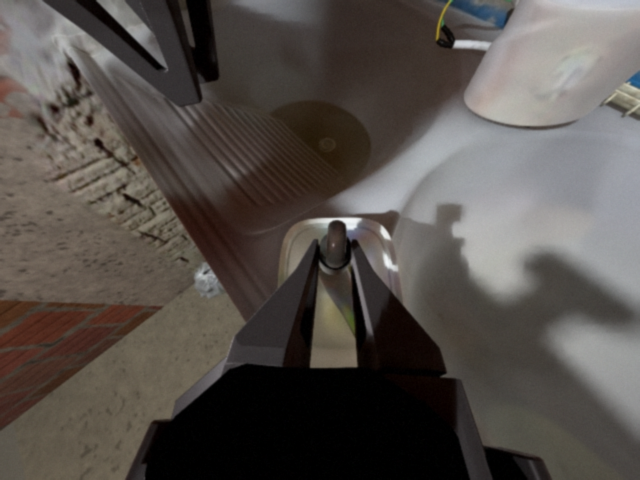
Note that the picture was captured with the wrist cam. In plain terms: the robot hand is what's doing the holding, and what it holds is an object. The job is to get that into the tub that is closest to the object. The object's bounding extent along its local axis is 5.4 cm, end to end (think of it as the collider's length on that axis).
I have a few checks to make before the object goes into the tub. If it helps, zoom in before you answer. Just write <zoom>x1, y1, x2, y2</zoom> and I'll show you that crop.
<zoom>150, 50, 530, 430</zoom>
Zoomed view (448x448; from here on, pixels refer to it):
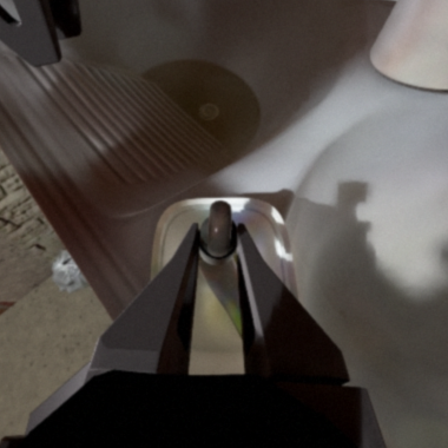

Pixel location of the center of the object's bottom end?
x=217, y=247

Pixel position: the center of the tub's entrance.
x=222, y=281

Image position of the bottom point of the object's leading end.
x=217, y=266

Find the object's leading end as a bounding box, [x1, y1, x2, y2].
[198, 230, 235, 265]

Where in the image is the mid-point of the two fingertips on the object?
x=217, y=230

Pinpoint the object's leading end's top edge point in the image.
x=216, y=229

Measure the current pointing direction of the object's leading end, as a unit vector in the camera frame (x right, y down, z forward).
[0.04, 0.33, 0.94]

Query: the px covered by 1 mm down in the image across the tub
1.7

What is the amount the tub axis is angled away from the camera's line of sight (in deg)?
7

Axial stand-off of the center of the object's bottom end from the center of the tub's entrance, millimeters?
Hard to tell from nearly end-on: roughly 0 to 9 mm. A look from the side would settle it.

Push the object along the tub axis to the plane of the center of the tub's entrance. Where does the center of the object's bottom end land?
x=216, y=248

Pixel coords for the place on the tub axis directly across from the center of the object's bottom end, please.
x=222, y=281

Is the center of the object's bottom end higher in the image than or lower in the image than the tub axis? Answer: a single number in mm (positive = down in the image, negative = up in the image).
-21.2

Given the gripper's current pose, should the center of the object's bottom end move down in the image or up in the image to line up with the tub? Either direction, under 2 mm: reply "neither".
Down

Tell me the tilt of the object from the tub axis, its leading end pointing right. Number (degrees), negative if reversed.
0

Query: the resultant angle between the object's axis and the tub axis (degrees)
1
